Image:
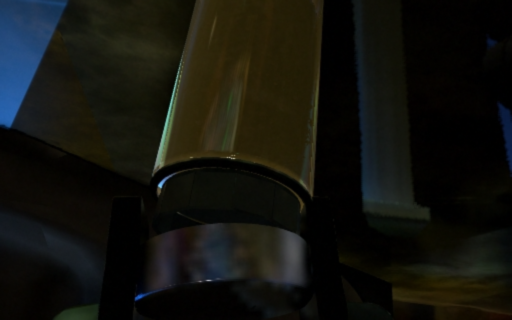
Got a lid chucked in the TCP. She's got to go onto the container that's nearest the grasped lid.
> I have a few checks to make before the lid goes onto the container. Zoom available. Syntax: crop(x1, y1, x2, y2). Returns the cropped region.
crop(90, 70, 340, 320)
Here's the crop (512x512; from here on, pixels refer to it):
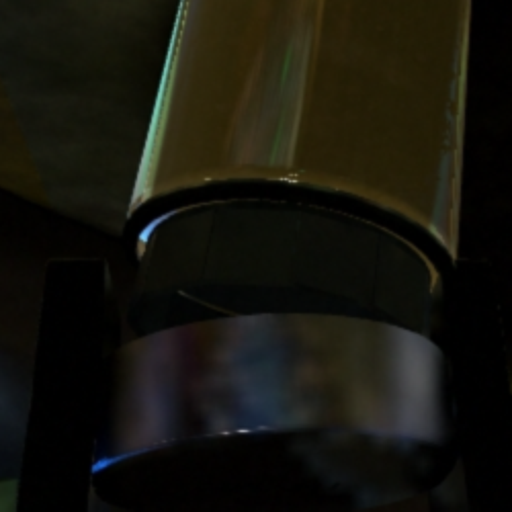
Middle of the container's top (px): (277, 343)
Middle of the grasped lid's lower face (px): (272, 380)
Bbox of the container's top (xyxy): [127, 278, 427, 394]
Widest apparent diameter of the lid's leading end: 356 px
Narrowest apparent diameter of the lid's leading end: 117 px
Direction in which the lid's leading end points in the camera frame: [-0.06, -0.87, 0.50]
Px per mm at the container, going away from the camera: 2.9
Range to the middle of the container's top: 12.3 cm
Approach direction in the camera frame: [0.11, -0.86, 0.51]
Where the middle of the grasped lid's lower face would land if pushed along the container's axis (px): (277, 349)
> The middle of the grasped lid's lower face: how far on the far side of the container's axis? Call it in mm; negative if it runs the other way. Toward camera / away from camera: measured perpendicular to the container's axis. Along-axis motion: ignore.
+1.9
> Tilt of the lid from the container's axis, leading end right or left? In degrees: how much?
Left, 10 degrees
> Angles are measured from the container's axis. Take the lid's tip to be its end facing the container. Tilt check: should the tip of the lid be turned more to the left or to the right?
right
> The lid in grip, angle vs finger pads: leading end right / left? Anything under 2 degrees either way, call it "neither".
neither
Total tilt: 10 degrees
